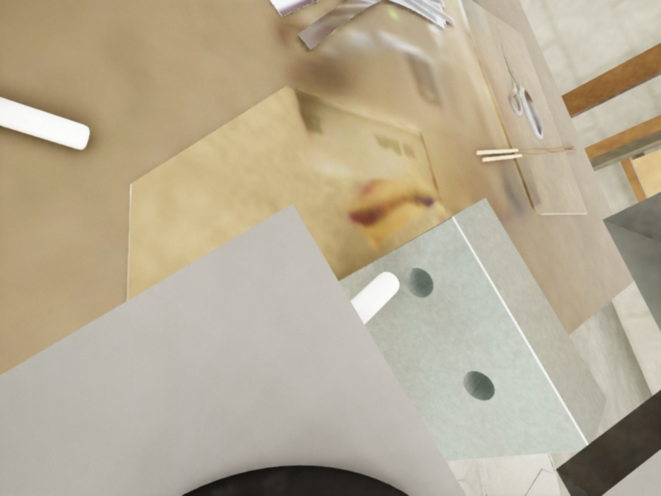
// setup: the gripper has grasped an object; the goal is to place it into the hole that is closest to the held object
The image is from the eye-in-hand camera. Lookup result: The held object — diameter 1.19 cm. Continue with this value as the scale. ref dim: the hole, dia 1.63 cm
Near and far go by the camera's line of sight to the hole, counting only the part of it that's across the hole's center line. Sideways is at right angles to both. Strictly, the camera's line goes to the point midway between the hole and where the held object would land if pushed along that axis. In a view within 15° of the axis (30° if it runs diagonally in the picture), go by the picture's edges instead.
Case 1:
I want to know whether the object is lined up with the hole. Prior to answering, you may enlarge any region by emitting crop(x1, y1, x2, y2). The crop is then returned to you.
crop(340, 220, 460, 340)
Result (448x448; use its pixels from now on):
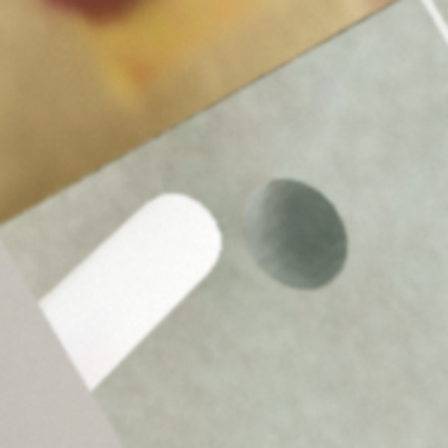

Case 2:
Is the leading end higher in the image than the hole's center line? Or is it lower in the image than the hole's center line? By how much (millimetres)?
higher, 8.9 mm

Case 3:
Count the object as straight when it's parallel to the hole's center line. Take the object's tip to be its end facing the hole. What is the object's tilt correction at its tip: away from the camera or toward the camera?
The tip needs 4° away from the camera.

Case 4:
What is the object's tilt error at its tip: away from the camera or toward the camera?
The tip is off by 4° toward the camera.

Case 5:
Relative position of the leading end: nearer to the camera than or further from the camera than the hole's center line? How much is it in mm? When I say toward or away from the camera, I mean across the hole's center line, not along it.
further, 1.3 mm

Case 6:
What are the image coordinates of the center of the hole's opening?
[293, 234]

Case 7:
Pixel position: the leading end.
[187, 228]

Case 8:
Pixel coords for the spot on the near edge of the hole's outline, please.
[335, 206]

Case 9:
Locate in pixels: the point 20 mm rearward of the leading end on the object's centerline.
[106, 305]

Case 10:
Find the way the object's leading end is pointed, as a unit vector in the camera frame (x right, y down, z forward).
[0.59, -0.42, 0.69]

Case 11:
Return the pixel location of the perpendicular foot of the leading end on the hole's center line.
[232, 279]

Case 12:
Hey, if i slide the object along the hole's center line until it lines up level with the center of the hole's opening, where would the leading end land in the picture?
[249, 186]
